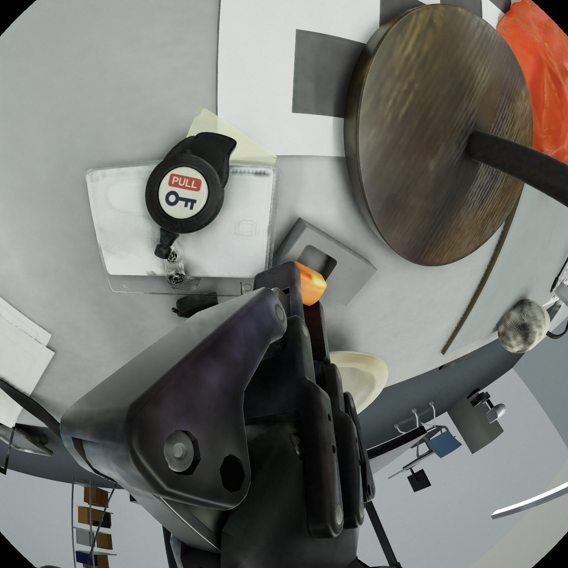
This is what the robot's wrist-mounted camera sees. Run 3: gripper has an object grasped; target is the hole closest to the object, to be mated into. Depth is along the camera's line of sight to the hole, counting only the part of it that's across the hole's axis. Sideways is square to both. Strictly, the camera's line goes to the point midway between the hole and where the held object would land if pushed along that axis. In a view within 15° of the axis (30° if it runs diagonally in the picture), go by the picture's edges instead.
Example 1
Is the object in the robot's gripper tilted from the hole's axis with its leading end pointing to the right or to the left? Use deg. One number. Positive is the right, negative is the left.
0
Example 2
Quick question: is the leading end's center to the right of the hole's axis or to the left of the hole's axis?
Left
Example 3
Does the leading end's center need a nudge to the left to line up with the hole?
No
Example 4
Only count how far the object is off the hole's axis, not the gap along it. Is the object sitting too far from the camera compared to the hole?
Yes
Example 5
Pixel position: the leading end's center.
[300, 277]
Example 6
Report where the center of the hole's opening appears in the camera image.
[315, 266]
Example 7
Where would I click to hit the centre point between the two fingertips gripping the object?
[290, 292]
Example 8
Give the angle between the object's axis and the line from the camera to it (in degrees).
40°
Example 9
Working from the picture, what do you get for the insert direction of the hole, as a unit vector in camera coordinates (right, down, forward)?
[-0.25, -0.59, 0.77]
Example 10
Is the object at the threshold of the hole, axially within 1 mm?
Yes
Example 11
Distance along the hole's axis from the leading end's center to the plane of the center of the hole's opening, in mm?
0.7 mm
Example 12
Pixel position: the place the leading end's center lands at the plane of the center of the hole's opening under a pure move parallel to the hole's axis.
[299, 276]
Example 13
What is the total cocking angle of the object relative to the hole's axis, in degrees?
0°
